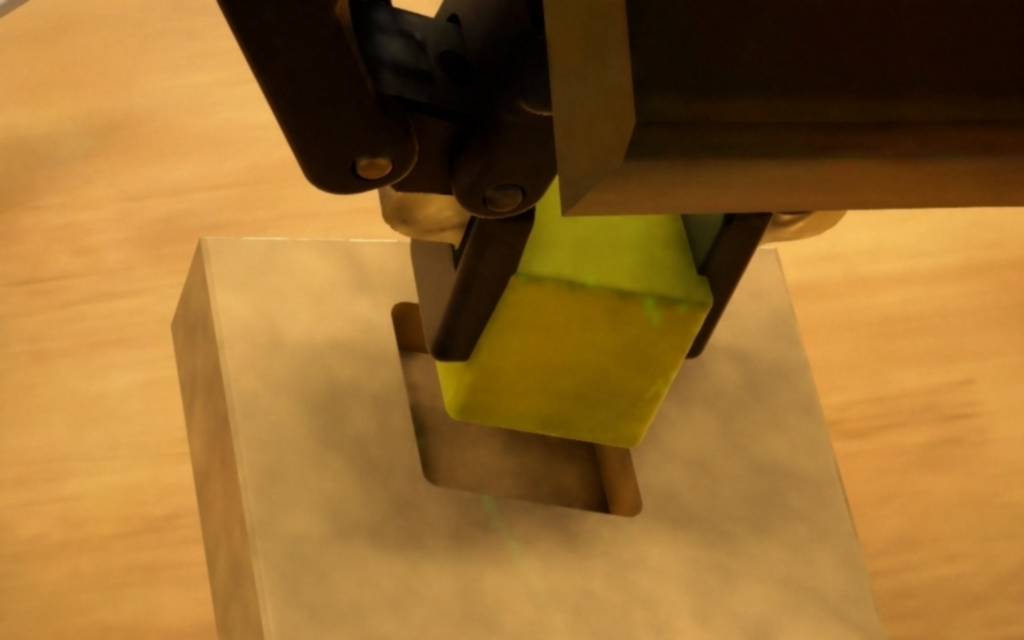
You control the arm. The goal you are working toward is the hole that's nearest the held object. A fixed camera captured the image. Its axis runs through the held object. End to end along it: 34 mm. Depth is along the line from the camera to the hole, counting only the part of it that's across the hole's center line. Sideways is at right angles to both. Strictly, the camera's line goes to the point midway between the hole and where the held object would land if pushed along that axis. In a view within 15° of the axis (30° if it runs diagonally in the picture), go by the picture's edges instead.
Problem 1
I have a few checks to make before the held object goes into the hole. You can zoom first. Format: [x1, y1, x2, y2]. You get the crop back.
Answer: [200, 20, 710, 530]
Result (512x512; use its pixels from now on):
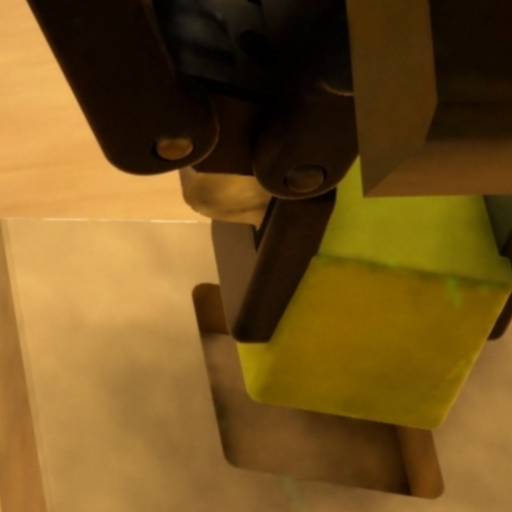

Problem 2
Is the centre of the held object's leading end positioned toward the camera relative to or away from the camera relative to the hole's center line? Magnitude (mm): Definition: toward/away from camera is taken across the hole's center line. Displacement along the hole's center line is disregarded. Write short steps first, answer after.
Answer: Leading end at [327, 335], hole at [317, 389]
Gap along the axis ≈ 8.6 mm
Pushed straight in, it lands at [310, 369]
Its miss has a component of 15.1 px away from the camera
Scale that way ≈ 5.47 px/mm
Offset = 15.1 / 5.47 = 2.8 mm
So: 2.8 mm away

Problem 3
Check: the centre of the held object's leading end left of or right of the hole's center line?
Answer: left

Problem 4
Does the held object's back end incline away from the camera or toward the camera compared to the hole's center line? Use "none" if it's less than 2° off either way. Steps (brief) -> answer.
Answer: Leading end at [327, 335]
30 mm back along its center line: [385, 205]
If it were straight, that would be at [388, 208]
The difference has a component of 0.8 px away from the camera
At about 5.56 px/mm, that's 0.8 / 5.56 = 0.1 mm
Its back end leans asin(0.1 / 30) = 0° that way
So: none

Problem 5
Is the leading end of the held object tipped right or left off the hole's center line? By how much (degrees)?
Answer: 1° right
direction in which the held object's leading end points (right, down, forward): [-0.26, 0.59, 0.77]
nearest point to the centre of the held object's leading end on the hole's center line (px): [333, 355]
